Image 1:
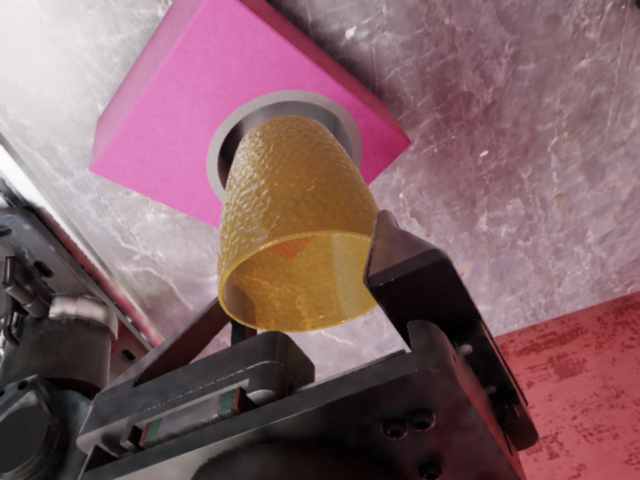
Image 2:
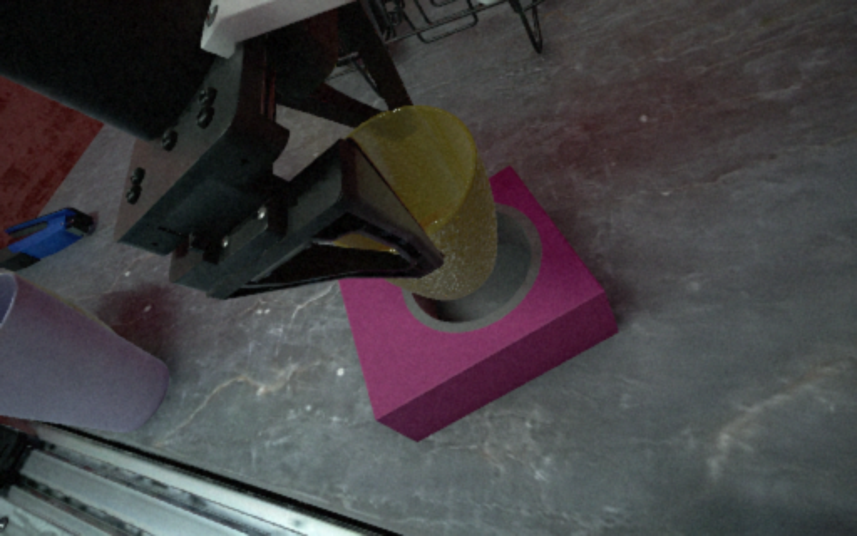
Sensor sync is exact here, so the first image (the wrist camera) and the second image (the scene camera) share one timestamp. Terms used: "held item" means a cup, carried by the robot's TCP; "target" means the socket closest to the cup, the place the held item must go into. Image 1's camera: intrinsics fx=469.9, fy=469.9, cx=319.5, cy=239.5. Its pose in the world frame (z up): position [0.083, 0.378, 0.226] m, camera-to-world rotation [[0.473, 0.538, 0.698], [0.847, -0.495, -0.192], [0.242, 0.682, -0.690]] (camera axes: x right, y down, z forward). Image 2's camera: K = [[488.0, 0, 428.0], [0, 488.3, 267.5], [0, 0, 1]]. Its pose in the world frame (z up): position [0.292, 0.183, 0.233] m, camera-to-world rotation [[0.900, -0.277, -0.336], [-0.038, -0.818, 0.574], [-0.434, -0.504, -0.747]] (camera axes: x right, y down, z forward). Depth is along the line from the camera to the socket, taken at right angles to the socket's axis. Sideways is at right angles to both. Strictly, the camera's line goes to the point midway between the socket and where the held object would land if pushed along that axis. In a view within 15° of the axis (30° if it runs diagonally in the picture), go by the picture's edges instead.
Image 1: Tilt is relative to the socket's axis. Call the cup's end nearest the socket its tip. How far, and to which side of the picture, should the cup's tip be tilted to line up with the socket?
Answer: 6° to the left
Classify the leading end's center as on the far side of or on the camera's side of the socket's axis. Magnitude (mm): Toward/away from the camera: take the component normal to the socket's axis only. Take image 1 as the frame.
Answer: camera's side, 7.9 mm
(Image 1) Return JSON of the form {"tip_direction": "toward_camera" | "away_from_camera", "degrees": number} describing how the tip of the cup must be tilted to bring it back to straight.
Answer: {"tip_direction": "away_from_camera", "degrees": 6}
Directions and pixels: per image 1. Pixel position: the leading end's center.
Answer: (286, 155)
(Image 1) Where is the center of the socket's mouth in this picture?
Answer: (287, 164)
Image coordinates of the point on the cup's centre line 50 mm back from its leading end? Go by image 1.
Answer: (300, 232)
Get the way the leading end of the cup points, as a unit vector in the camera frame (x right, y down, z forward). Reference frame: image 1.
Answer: [-0.16, -0.78, 0.60]
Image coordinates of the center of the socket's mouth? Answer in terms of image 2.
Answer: (467, 263)
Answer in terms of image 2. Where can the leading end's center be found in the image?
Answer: (452, 258)
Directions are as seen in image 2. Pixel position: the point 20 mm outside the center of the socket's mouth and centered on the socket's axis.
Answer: (452, 243)
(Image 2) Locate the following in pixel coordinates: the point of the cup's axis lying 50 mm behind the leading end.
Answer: (417, 211)
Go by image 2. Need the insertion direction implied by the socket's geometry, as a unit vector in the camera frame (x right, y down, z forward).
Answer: [0.43, 0.50, 0.75]
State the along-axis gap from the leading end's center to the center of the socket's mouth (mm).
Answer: 3.6 mm
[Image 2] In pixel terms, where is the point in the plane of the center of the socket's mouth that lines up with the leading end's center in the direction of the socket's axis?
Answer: (454, 261)
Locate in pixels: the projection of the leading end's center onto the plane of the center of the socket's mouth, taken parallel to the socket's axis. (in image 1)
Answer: (285, 151)
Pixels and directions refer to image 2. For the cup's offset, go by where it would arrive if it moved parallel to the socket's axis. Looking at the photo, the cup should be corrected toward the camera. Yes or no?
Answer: Yes
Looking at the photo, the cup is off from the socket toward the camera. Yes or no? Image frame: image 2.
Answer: No
